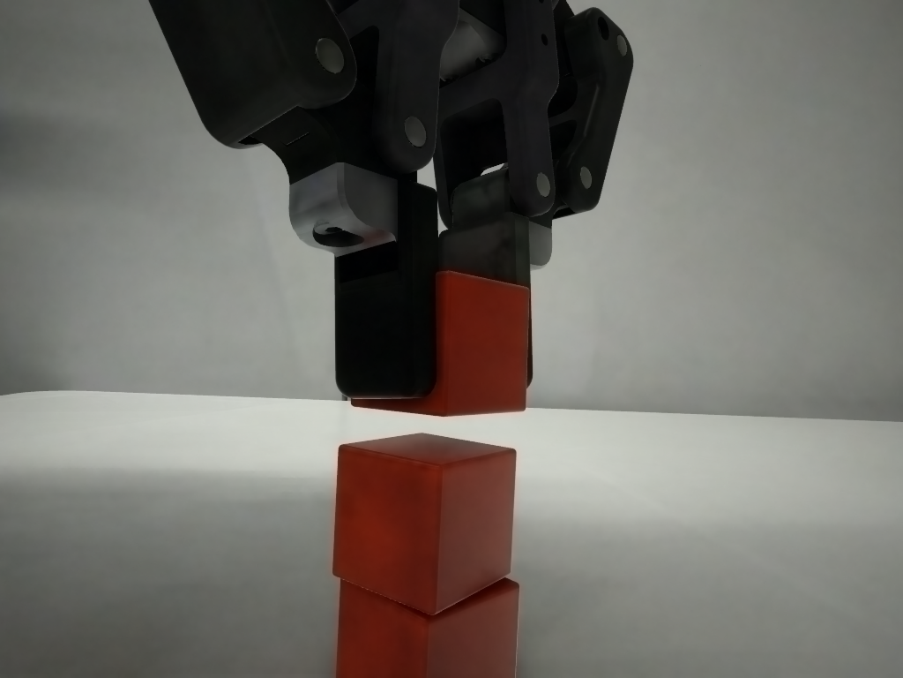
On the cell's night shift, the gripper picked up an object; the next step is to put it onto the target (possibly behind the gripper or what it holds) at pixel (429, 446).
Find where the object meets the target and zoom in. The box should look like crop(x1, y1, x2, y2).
crop(210, 110, 590, 490)
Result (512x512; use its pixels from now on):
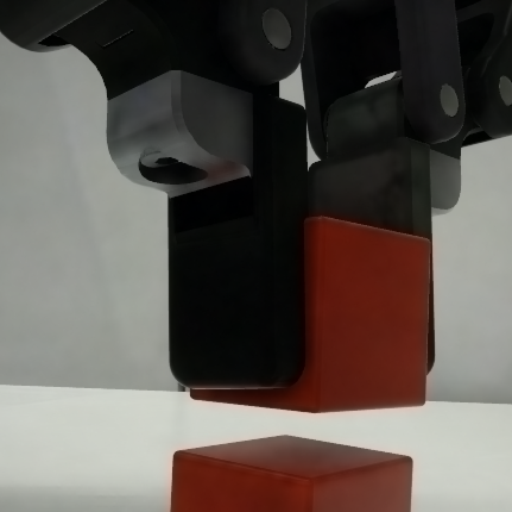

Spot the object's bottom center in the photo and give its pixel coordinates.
(308, 403)

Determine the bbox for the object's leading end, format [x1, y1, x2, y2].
[186, 395, 428, 414]

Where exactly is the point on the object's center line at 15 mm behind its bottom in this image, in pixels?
(312, 303)

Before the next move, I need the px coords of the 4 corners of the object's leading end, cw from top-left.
(186, 399), (303, 395), (428, 406), (315, 414)

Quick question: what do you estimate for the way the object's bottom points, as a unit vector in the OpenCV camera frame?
[-0.03, 1.00, -0.04]

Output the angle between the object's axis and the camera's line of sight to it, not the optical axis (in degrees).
86°

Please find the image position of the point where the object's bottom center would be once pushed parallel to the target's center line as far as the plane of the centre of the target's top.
(306, 450)

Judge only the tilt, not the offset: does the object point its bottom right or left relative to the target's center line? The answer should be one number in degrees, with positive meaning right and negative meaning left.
1

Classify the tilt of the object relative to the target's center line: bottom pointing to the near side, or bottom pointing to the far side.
near side

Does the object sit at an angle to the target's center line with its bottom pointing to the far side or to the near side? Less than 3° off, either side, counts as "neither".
neither

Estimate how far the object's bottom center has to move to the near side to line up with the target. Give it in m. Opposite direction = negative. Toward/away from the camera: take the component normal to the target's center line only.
0.0025

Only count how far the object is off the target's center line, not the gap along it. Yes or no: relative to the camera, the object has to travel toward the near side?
Yes

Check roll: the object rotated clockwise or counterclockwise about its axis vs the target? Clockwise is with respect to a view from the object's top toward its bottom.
clockwise

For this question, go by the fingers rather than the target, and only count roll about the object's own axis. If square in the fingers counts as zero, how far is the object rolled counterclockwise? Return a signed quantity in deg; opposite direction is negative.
2

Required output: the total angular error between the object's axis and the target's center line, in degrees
3°
